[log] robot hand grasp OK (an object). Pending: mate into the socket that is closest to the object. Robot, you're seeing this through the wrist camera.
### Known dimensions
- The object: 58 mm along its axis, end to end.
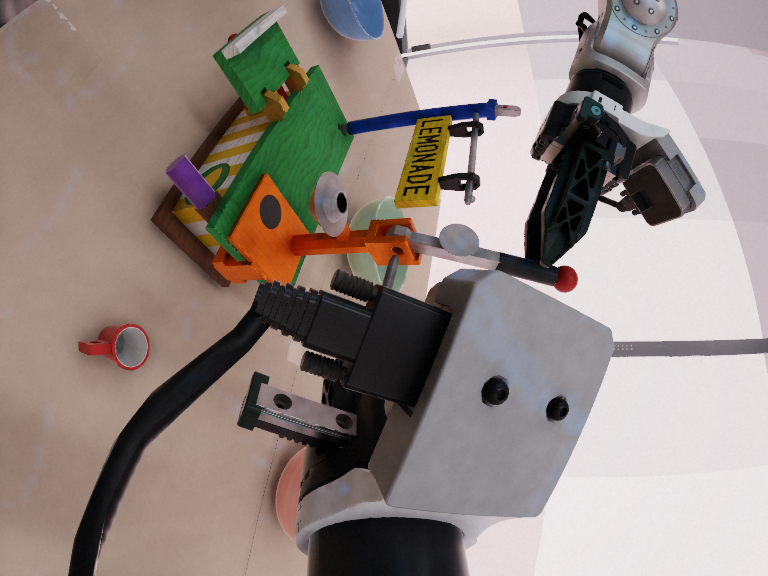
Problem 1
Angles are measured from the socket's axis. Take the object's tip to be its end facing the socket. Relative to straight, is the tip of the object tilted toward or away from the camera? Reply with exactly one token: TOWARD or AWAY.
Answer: TOWARD
